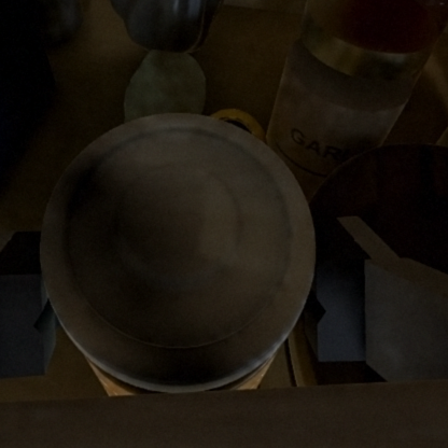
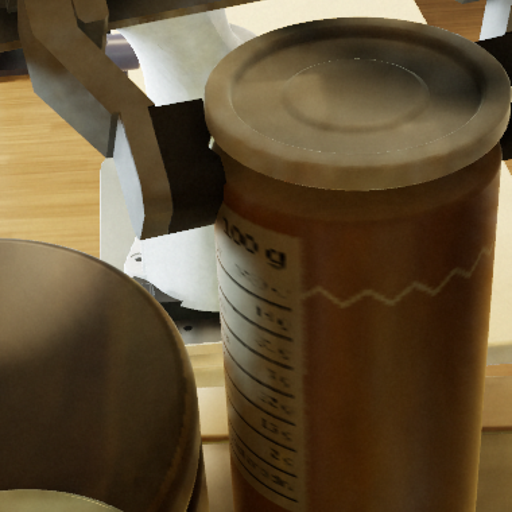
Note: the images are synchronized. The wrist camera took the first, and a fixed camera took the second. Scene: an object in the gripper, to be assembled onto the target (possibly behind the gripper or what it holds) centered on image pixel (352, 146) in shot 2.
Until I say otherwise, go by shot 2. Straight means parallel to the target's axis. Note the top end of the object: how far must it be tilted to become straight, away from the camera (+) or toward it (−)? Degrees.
3°
